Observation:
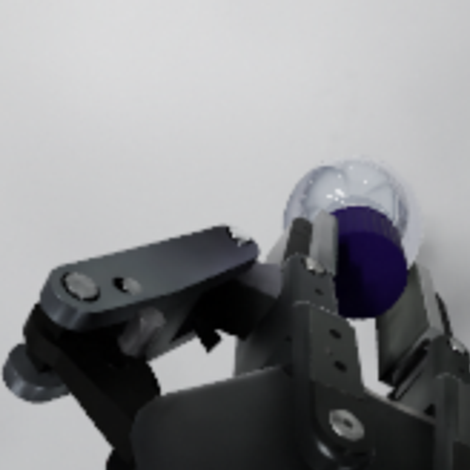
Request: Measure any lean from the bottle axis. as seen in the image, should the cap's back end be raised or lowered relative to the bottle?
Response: it should be raised.
